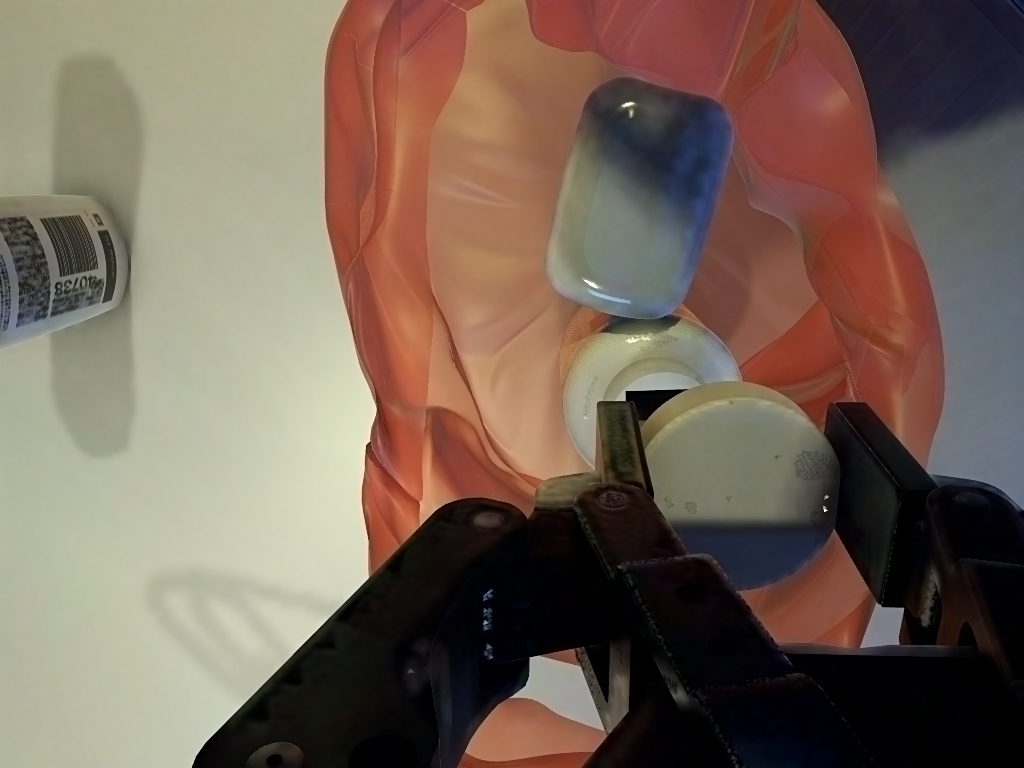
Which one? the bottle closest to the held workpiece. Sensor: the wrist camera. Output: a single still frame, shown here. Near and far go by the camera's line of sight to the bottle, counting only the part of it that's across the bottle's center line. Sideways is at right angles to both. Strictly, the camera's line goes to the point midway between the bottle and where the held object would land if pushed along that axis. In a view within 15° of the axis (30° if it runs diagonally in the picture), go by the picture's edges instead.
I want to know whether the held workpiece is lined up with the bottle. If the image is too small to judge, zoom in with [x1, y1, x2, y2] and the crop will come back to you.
[480, 200, 960, 680]
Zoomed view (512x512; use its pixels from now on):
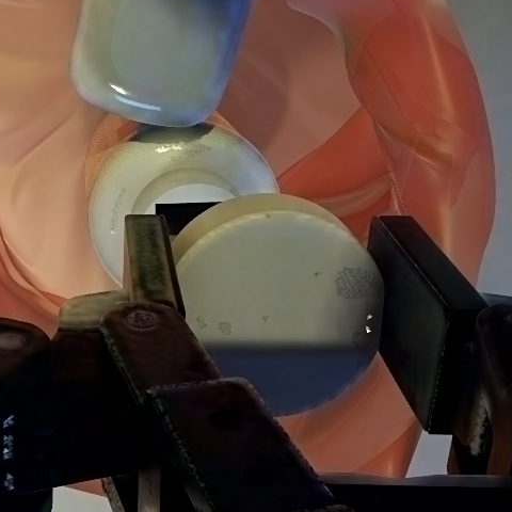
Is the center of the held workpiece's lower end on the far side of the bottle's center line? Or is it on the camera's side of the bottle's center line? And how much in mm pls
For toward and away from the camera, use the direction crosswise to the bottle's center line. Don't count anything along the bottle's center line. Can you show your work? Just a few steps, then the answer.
Leading end at (261, 294), bottle at (195, 241)
Gap along the axis ≈ 69.5 mm
Pushed straight on, it lands at (206, 200)
Its miss has a component of 31.1 px towards the camera
Scale that way ≈ 3.65 px/mm
Offset = 31.1 / 3.65 = 8.5 mm
Answer: Camera's side, 8.5 mm
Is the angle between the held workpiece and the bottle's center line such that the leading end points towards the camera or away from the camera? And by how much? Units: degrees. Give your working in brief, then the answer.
Leading end at (261, 294)
10 mm back along its center line: (272, 316)
If it were straight, that would be at (273, 314)
The difference has a component of 1.4 px away from the camera
At about 5.3 px/mm, that's 1.4 / 5.3 = 0.3 mm
Its back end leans asin(0.3 / 10) = 2° that way, so its leading end points towards the camera
Answer: Towards, 2°
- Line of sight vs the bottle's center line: 19°
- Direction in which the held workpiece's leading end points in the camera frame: [0.05, -0.28, 0.96]
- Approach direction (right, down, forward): [0.04, -0.25, 0.97]
